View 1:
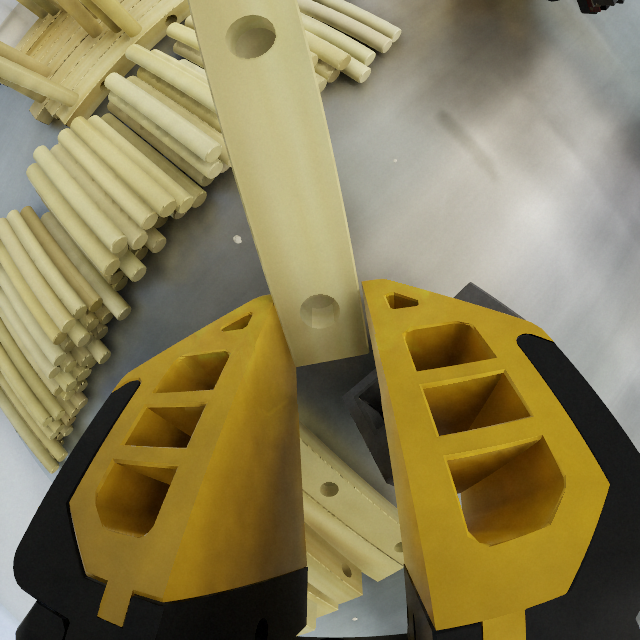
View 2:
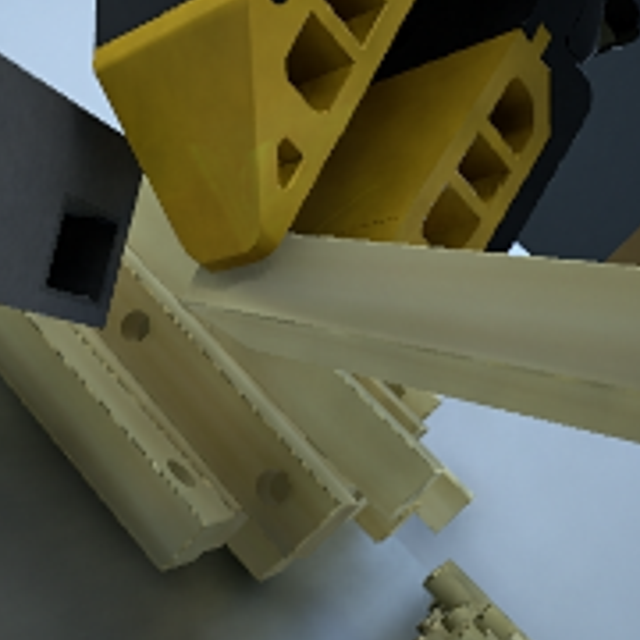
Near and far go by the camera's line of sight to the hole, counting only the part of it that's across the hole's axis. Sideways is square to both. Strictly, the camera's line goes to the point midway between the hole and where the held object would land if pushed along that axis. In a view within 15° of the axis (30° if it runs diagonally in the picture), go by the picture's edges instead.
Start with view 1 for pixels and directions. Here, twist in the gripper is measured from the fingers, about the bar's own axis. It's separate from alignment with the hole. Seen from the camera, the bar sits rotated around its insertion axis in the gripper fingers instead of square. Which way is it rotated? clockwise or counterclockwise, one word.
counterclockwise
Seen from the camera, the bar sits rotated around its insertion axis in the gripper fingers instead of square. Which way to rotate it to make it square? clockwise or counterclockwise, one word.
clockwise
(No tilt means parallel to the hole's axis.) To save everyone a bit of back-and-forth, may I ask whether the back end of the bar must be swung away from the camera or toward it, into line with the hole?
Away
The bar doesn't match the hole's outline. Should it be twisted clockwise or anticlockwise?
anticlockwise
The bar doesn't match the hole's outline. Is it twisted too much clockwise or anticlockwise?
clockwise
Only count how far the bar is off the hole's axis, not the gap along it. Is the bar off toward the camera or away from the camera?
away from the camera
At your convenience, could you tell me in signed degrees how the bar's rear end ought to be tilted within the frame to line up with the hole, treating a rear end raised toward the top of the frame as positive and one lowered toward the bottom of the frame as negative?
-27°
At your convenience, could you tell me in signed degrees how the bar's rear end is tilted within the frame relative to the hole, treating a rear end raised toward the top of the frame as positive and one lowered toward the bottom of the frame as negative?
+27°
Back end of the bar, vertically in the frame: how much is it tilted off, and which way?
27°, up
